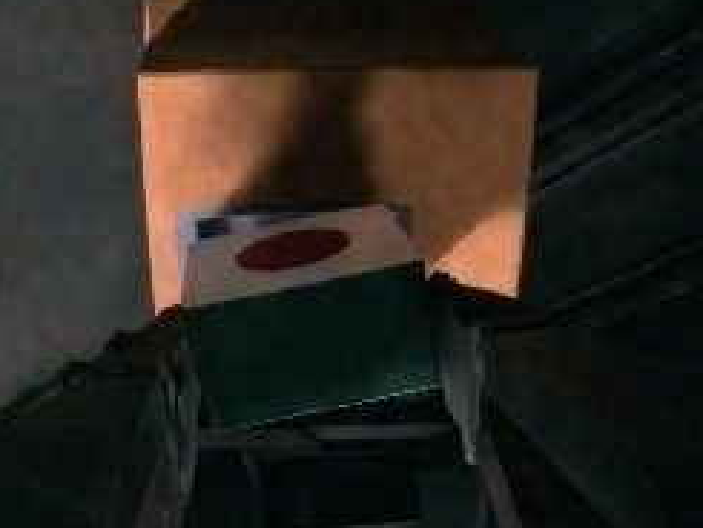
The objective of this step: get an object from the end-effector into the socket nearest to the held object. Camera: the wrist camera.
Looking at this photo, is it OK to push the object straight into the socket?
Not yet. Swing the object's tail end 9 degrees away from the camera, pivoting on its leading end. Roll it 10 degrees clockwise, as seen from its tail end. Then push it straight in.
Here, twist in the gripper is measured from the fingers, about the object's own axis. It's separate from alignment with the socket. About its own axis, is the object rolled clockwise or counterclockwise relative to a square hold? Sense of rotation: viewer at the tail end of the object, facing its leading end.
counterclockwise
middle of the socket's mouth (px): [295, 268]
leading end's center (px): [296, 274]
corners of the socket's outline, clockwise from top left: [192, 216], [395, 210], [390, 316], [198, 324]
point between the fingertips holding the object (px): [308, 304]
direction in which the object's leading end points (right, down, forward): [-0.04, -0.31, 0.95]
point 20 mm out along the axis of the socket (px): [303, 322]
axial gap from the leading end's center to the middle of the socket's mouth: 2.6 mm
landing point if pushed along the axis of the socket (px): [295, 268]
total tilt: 9 degrees
